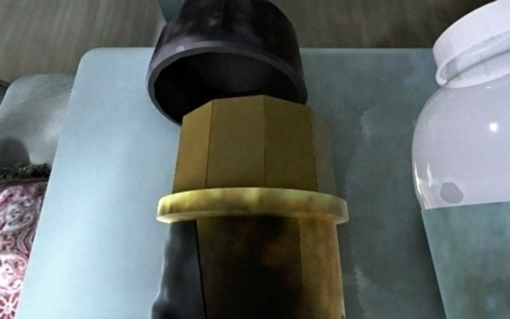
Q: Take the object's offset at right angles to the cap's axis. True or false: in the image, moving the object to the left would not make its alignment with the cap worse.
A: True
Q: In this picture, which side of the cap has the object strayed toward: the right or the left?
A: It has strayed toward the right.
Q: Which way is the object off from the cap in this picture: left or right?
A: right
